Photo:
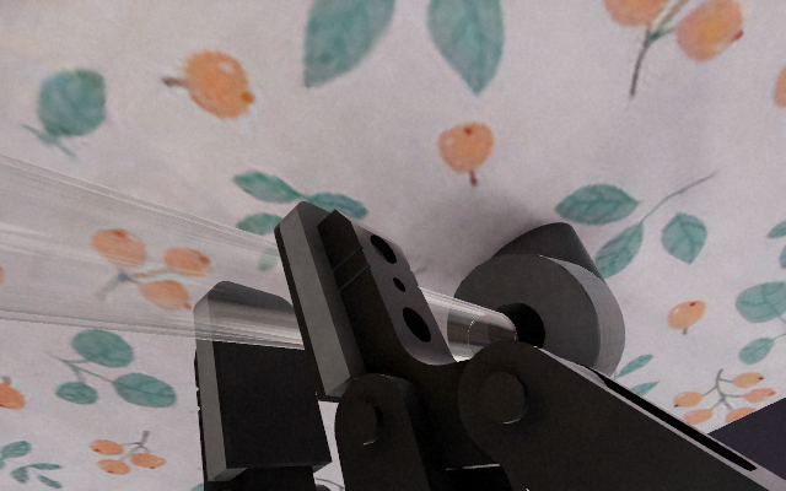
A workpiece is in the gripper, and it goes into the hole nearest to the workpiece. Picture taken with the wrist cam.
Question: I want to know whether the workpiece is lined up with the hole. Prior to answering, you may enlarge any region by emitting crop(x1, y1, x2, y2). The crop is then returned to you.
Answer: crop(400, 240, 590, 430)
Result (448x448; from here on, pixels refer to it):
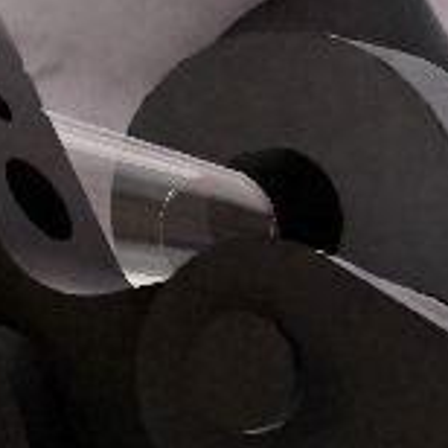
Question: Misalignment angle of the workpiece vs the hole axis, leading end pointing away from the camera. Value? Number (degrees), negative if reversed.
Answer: 2
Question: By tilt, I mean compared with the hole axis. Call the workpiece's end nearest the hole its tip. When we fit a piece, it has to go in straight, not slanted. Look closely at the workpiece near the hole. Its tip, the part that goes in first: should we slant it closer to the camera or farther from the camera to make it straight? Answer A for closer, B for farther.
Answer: A
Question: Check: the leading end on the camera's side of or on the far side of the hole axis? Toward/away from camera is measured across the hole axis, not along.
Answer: far side
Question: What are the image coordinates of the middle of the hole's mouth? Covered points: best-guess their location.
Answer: (272, 216)
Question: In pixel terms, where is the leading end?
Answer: (215, 233)
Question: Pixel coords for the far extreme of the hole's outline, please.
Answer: (207, 224)
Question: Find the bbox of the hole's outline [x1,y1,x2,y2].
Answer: [207, 145, 342, 289]
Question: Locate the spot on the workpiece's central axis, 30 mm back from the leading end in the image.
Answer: (116, 213)
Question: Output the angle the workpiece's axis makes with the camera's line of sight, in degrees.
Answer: 25 degrees
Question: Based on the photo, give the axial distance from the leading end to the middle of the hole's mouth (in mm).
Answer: 8.5 mm
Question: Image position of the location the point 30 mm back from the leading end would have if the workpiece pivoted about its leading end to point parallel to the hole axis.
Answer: (111, 246)
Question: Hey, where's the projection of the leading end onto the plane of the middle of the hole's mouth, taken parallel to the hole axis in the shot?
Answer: (239, 230)
